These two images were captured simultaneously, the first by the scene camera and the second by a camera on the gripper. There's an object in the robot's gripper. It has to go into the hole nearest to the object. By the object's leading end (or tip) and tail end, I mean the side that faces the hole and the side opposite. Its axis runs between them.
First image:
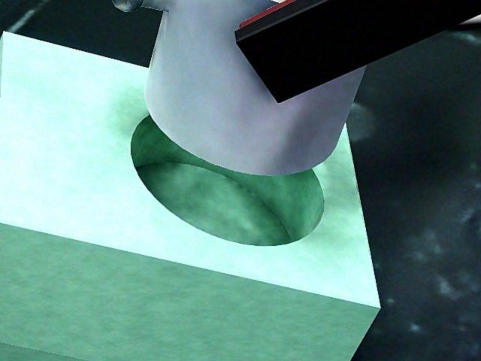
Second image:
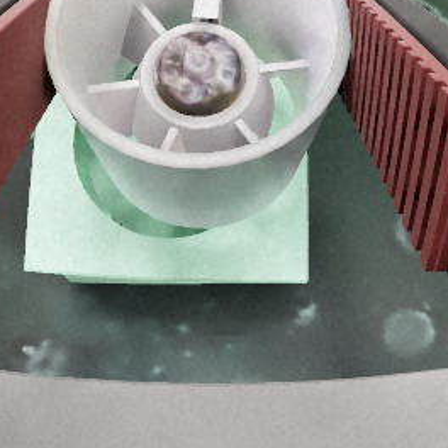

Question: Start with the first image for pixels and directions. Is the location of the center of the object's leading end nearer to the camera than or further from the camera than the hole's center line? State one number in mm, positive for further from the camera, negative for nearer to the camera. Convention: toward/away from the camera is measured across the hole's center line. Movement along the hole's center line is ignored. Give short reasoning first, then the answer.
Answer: The first image: leading end at (242,110), hole at (228,173)
The second image: leading end at (201,125), hole at (168,140)
Let g be the gap along the axis, d the offset away from the first image's camera, and s the offset to the right in the first image
s ≈ -4.0 mm
In the first image it looks 17.3 mm out along the axis: 0.81 g + 0.59 d = 17.3
In the second image it looks 0.9 mm out along the axis: 0.24 g - 0.63 d - 0.74 s = 0.9
Solving: g = 14.9 mm, d = 8.9 mm
=> 8.9
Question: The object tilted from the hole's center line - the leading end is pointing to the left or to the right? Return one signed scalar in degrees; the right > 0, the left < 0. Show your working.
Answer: Leading end at (242,110)
30 mm back along its center line: (269,23)
If it were straight, that would be at (281,26)
The difference has a component of 12.0 px to the left
At about 3.75 px/mm, that's 12.0 / 3.75 = 3.2 mm
Its tail end leans asin(3.2 / 30) = 6° that way, so its leading end points to the right
=> 6
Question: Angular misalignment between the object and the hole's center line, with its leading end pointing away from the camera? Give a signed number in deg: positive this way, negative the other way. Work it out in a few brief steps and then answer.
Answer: If it were straight, the object would be seen about 56° from end-on
It's seen about 54° from end-on
Its tail end leans 56 - 54 = 2° nearer to the camera, so its leading end points further from the camera
=> 2
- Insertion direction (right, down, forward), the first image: [-0.35, 0.73, 0.59]
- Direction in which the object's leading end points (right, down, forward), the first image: [-0.25, 0.75, 0.61]
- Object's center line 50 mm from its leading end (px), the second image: (197,30)
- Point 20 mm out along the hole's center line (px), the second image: (163,122)
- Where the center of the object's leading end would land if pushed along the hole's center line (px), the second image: (202,138)
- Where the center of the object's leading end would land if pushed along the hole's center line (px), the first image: (223,149)
